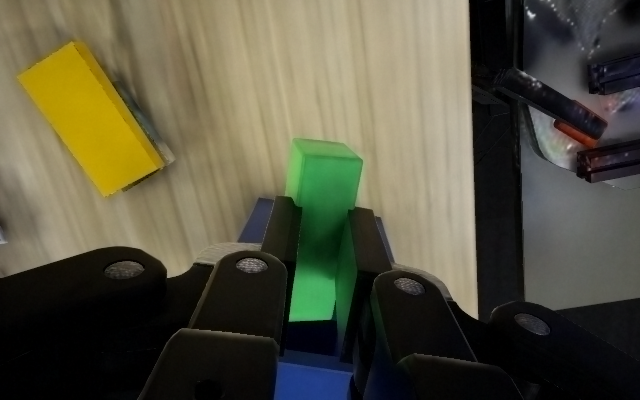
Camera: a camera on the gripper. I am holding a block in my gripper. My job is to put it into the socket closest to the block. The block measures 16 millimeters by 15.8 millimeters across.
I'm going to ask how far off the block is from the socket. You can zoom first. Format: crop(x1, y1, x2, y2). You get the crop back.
crop(150, 40, 510, 400)
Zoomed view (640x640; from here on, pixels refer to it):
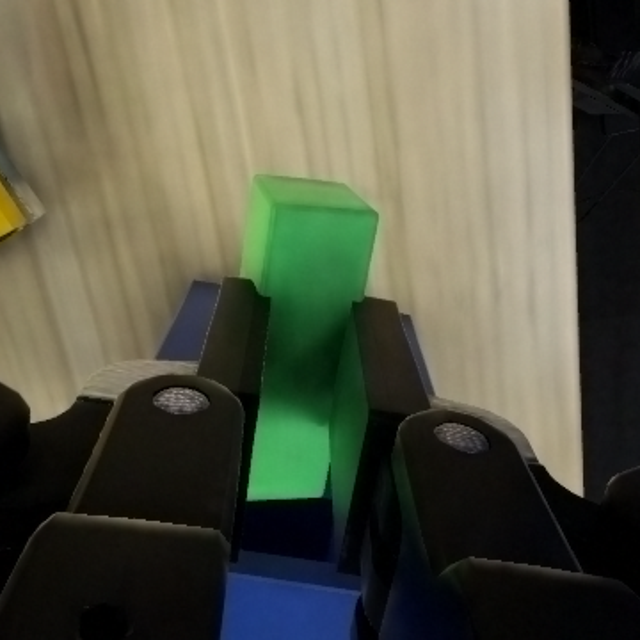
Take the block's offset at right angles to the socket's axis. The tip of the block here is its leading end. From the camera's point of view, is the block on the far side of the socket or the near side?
The far side
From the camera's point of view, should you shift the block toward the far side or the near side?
The near side
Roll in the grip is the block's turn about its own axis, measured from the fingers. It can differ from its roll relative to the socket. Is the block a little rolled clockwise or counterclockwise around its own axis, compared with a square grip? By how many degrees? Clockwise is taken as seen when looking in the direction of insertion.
14.2° counterclockwise
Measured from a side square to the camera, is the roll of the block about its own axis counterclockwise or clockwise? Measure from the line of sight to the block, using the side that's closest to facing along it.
Counterclockwise
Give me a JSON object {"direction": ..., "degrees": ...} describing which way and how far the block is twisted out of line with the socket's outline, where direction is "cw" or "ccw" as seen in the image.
{"direction": "ccw", "degrees": 15.7}
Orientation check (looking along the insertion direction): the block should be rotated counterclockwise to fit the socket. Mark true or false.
False
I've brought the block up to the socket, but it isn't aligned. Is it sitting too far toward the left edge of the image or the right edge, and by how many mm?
The left edge, 6 mm
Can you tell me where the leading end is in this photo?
(267, 473)
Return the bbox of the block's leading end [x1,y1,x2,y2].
[214, 446, 324, 504]
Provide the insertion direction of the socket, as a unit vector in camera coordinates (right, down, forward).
[-0.16, 0.93, 0.34]
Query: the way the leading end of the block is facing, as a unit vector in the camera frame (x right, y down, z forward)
[-0.16, 0.93, 0.33]
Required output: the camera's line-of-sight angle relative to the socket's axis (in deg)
52.0
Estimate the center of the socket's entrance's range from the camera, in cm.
12.9 cm
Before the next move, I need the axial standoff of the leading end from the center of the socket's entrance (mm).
8
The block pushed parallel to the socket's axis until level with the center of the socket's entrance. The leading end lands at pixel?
(260, 511)
